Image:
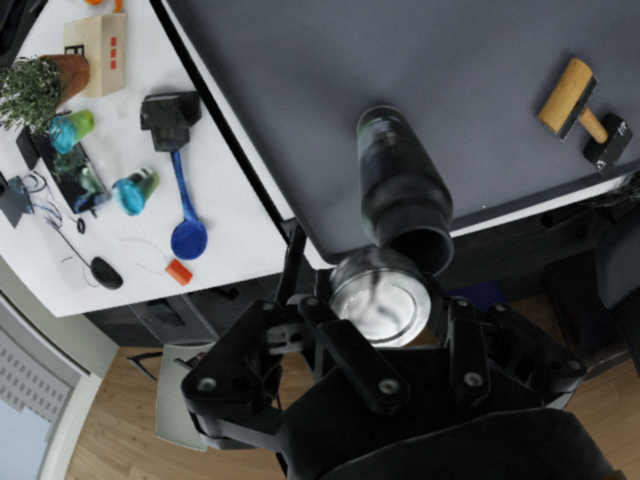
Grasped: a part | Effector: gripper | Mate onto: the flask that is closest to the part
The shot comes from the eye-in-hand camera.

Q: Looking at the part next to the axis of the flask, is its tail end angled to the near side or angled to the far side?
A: Near side

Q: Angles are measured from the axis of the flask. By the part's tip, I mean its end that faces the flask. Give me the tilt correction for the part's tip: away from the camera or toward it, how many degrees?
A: Toward the camera, 15°

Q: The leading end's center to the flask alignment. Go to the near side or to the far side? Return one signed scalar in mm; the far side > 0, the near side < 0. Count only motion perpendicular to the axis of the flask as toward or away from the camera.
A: -1.0
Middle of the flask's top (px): (417, 256)
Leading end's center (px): (374, 291)
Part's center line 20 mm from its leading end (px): (380, 312)
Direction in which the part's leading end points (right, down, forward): [0.03, -0.39, 0.92]

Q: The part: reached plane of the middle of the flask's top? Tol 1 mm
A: No
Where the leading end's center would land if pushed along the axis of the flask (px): (373, 264)
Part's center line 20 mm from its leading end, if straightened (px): (375, 319)
